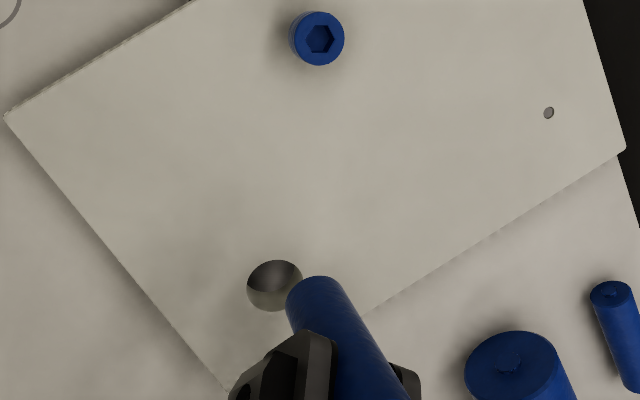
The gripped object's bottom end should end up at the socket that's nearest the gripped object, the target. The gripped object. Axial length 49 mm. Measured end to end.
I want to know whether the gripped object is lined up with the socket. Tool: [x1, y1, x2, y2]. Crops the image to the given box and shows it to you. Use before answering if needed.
[120, 80, 440, 400]
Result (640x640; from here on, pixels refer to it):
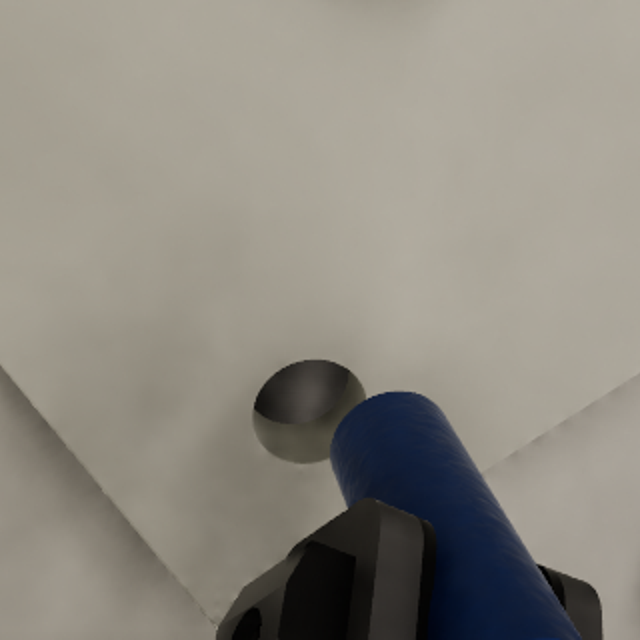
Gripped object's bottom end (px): (390, 444)
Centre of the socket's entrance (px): (310, 412)
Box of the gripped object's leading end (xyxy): [329, 388, 449, 499]
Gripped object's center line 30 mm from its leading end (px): (461, 588)
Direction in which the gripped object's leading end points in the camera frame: [-0.26, -0.34, 0.91]
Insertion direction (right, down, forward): [-0.25, -0.33, 0.91]
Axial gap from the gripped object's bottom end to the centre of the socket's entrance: 24 mm
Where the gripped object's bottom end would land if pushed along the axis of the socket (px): (350, 364)
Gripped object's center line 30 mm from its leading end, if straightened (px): (459, 586)
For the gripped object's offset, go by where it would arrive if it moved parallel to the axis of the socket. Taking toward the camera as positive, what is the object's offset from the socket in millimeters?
5 mm
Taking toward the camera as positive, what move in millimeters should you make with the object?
-5 mm
